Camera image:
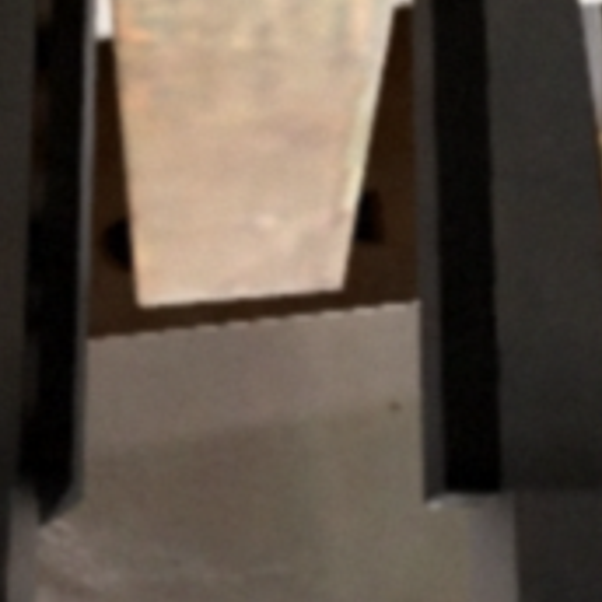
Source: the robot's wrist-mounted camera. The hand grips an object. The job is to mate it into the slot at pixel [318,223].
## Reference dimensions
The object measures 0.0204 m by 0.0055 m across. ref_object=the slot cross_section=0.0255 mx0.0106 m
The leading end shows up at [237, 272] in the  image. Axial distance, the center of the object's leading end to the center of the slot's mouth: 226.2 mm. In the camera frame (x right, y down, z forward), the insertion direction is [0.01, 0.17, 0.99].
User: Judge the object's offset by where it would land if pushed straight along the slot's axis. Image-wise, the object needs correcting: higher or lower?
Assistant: Higher
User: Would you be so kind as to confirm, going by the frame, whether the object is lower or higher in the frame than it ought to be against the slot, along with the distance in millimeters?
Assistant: Lower, 1.8 mm
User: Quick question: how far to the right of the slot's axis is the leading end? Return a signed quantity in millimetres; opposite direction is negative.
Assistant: -17.5
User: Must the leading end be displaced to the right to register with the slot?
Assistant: yes
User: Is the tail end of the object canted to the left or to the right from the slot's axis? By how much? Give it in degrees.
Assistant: 1° right
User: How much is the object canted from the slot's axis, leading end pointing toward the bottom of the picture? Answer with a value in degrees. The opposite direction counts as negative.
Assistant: 19
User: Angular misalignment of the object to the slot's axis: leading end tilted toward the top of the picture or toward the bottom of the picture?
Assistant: down
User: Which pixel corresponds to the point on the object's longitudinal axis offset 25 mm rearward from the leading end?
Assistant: [241, 189]
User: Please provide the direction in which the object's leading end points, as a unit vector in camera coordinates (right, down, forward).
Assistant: [0.00, 0.48, 0.88]
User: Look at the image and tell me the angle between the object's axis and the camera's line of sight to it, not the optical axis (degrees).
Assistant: 17
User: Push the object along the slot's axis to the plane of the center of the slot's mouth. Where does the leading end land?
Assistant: [230, 232]
